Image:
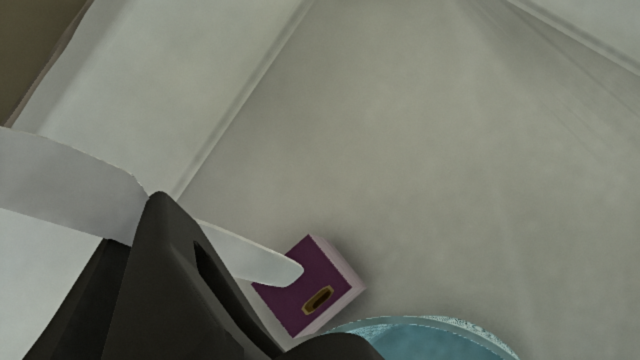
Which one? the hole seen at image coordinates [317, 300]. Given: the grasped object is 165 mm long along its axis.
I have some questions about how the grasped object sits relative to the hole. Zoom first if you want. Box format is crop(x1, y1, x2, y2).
crop(230, 210, 360, 340)
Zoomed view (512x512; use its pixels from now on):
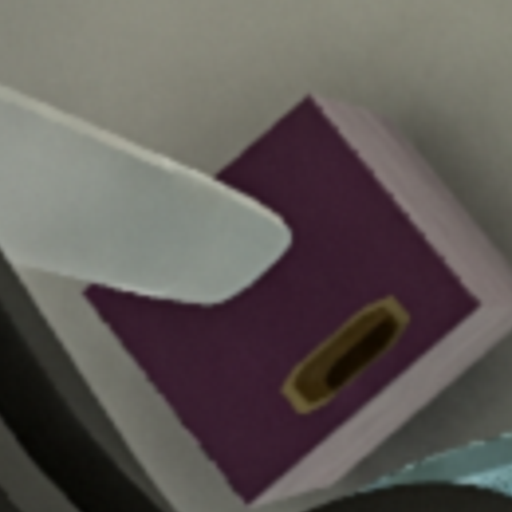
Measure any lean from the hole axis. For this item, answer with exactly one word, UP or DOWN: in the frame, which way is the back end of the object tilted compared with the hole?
UP
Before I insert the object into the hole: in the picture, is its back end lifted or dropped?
Lifted
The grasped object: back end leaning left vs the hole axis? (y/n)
yes
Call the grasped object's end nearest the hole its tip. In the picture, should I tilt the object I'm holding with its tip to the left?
Yes
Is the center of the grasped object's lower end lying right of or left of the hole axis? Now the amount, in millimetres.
0 mm
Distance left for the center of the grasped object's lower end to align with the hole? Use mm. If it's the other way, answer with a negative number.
0
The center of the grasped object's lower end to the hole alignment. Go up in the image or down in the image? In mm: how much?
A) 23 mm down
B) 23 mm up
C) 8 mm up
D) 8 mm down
D
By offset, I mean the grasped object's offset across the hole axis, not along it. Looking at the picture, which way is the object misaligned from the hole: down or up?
Up
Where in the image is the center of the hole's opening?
x=346, y=354
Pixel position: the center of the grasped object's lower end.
x=256, y=265
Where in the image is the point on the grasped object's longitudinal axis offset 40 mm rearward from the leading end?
x=44, y=187
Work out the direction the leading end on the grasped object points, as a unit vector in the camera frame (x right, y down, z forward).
[0.34, 0.26, 0.90]
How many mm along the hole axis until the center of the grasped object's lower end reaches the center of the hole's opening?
Unclear from nearly end-on: about 17 to 45 mm. A side view would help.
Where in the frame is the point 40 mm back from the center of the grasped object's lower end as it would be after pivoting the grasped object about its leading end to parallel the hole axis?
x=107, y=261
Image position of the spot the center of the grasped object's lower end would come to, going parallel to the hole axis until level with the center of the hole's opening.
x=346, y=268
